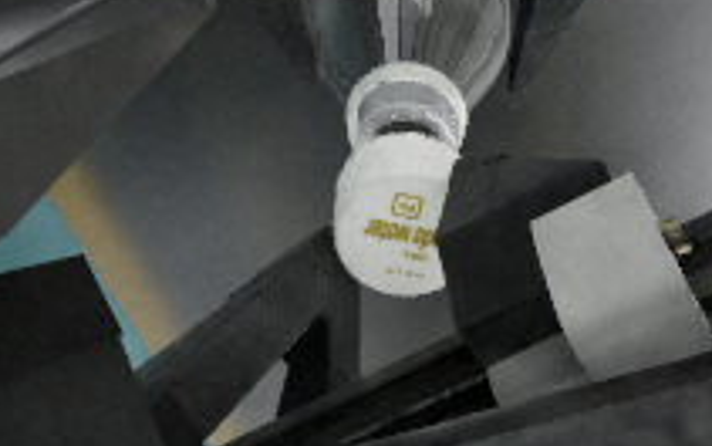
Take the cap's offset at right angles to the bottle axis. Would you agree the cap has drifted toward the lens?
Yes
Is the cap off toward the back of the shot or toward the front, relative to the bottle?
Toward the front
